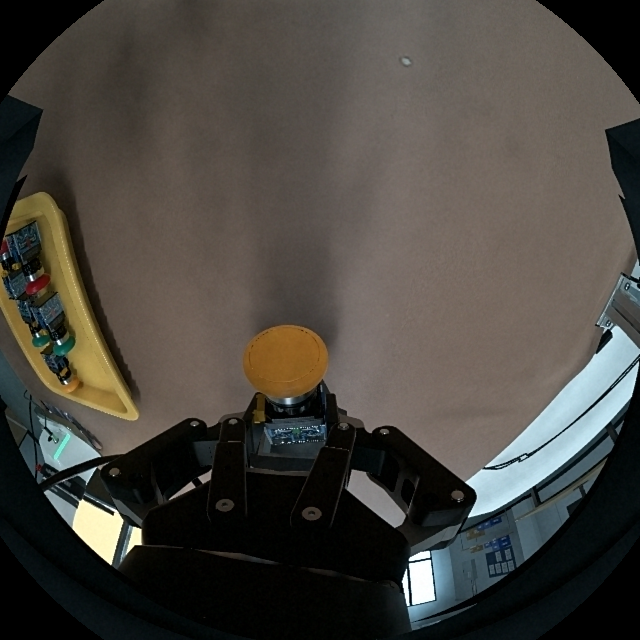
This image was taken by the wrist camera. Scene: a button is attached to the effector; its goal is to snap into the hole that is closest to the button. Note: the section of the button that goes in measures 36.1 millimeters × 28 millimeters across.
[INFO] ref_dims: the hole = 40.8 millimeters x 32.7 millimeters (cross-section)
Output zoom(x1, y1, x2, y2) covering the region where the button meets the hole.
zoom(220, 300, 410, 490)
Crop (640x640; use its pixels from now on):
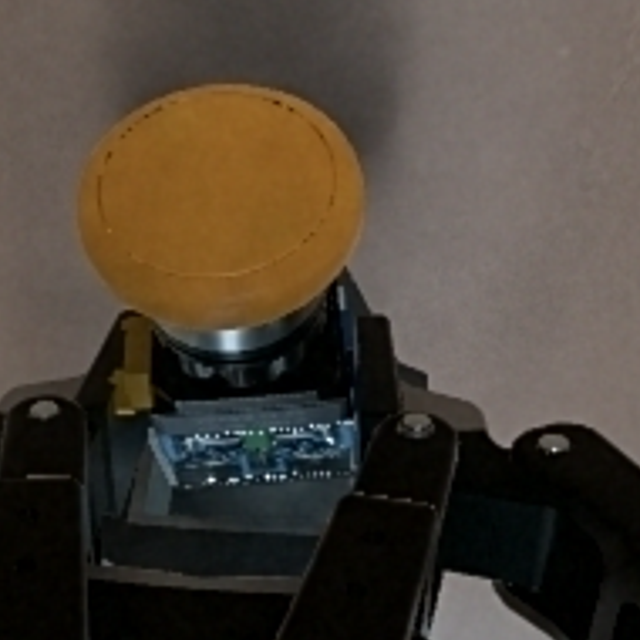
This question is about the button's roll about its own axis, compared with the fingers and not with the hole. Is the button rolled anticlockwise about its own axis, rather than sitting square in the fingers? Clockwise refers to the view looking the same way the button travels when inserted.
Yes
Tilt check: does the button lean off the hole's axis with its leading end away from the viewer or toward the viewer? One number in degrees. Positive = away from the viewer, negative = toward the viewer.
8
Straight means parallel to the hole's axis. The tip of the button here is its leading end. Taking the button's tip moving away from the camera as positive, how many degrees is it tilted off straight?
8°
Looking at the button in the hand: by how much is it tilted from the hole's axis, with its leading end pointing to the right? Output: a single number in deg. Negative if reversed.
1
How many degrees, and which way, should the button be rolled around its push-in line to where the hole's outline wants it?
8° clockwise.
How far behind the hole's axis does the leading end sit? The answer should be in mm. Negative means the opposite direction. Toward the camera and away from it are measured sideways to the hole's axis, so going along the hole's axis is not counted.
0.5
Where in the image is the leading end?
(261, 420)
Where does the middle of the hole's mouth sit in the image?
(251, 451)
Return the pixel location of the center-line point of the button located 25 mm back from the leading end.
(250, 364)
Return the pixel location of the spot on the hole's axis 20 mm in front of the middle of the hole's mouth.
(242, 399)
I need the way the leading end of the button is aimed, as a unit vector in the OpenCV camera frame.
[0.01, 0.72, 0.69]
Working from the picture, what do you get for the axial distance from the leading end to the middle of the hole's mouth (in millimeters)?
10.8
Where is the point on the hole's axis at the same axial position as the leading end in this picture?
(247, 425)
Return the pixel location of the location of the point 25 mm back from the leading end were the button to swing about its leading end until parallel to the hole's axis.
(251, 346)
